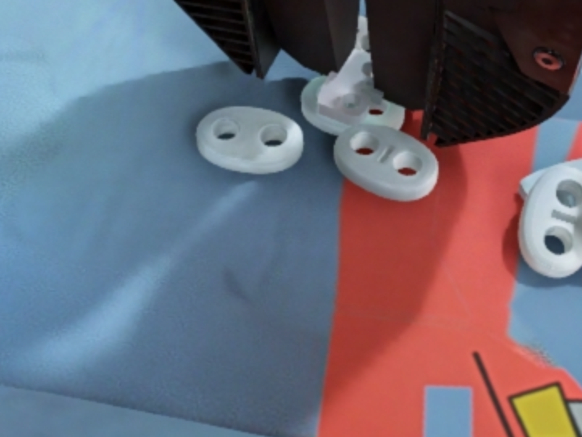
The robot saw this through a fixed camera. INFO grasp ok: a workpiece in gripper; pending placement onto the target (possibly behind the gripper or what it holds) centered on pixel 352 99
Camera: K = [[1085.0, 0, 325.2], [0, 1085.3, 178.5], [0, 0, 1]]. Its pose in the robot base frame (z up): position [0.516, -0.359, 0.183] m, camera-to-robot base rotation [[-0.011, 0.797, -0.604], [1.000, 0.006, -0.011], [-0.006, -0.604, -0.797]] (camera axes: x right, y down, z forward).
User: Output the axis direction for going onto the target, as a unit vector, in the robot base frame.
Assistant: [0.00, 0.00, -1.00]
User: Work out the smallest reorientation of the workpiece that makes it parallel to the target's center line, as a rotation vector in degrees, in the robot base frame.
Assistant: [5, 0, 0]
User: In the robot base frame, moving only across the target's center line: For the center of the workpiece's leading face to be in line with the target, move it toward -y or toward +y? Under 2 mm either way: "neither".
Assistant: neither
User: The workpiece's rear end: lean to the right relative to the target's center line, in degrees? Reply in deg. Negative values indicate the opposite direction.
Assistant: 5
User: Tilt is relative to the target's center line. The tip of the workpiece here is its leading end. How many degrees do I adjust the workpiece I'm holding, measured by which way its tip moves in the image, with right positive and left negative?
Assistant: 5°
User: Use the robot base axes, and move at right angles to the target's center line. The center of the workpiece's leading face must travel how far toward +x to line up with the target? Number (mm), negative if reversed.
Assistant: 0.0
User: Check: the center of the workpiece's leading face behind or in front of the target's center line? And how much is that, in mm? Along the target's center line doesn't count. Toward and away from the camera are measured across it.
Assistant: 0.1 mm behind
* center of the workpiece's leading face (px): (354, 93)
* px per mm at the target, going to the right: 4.7
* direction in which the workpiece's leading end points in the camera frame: [-0.08, 0.60, 0.79]
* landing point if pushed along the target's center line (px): (354, 99)
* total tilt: 5°
